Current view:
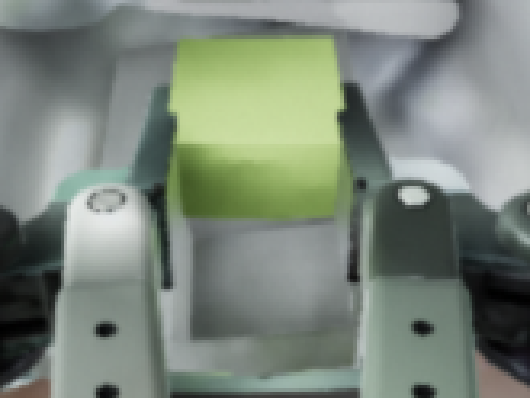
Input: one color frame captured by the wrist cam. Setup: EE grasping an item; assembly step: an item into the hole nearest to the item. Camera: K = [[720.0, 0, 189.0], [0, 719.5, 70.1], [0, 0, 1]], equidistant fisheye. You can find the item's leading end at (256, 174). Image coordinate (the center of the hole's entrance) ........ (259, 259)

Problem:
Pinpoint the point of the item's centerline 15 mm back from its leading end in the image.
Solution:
(256, 120)
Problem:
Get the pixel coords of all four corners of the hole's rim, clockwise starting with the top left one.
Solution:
(178, 201), (336, 182), (355, 325), (171, 343)
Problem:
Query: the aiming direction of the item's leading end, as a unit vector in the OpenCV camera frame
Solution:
[0.05, 0.80, 0.60]
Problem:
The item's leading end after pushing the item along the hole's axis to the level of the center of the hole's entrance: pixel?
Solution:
(259, 187)
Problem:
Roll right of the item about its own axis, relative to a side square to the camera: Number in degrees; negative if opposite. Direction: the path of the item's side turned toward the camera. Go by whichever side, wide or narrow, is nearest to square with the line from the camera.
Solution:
1
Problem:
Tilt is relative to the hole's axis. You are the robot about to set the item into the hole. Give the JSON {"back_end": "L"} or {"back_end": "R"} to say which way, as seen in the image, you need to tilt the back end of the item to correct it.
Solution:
{"back_end": "L"}
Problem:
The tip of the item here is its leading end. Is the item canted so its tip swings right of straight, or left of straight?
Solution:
Left
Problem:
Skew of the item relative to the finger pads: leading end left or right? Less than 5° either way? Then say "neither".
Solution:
neither
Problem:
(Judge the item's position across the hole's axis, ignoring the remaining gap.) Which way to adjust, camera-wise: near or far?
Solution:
Near.
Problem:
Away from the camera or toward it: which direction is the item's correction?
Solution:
Toward the camera.
